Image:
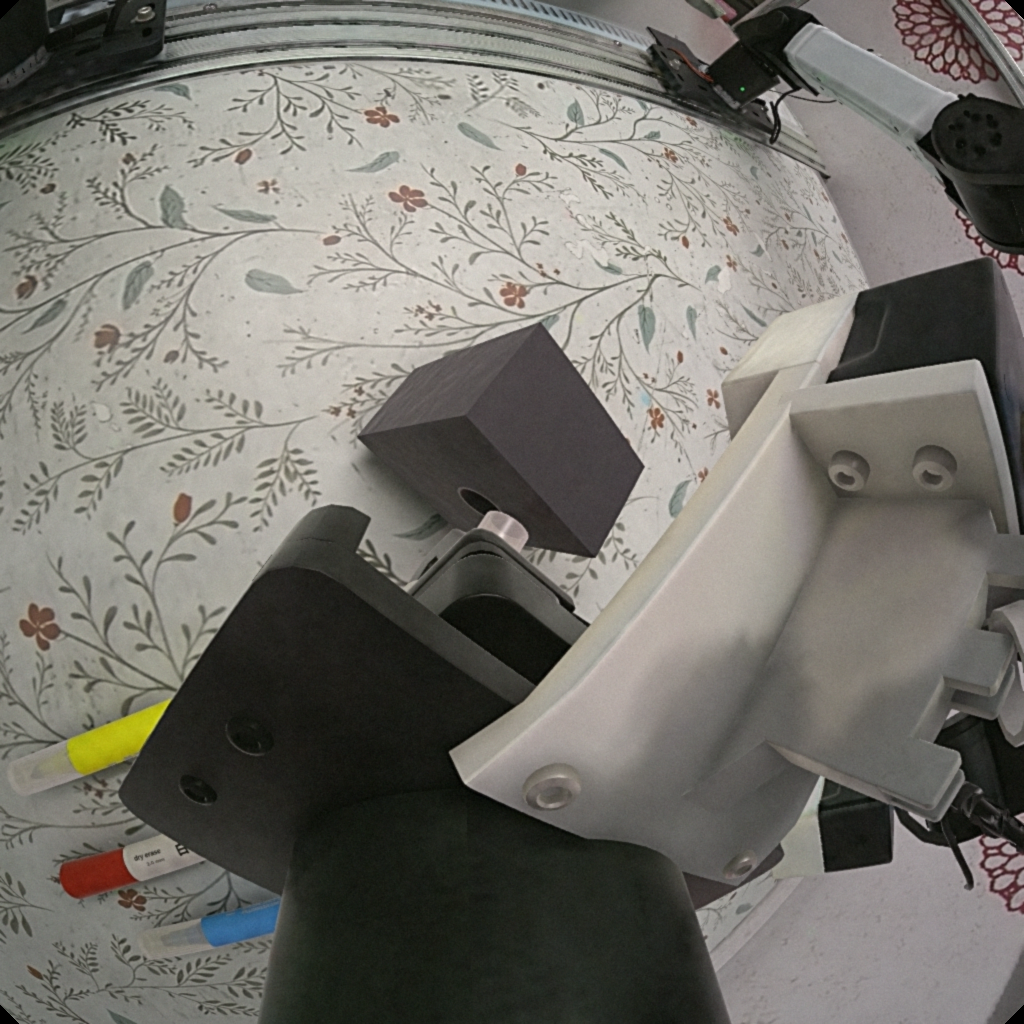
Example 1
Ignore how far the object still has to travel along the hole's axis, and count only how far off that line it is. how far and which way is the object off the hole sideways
10.9 mm right

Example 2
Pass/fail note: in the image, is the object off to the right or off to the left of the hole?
Off to the right

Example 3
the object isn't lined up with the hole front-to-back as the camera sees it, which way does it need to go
back, away from the camera

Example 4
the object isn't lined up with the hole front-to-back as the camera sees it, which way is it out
forward, toward the camera

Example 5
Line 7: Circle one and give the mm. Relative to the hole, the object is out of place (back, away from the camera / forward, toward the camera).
Forward, toward the camera, 6.1 mm

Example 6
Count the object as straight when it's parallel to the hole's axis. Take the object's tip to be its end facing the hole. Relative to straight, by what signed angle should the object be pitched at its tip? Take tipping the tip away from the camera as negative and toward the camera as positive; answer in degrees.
+5.9°

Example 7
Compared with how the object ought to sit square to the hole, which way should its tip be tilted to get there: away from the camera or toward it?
Toward it
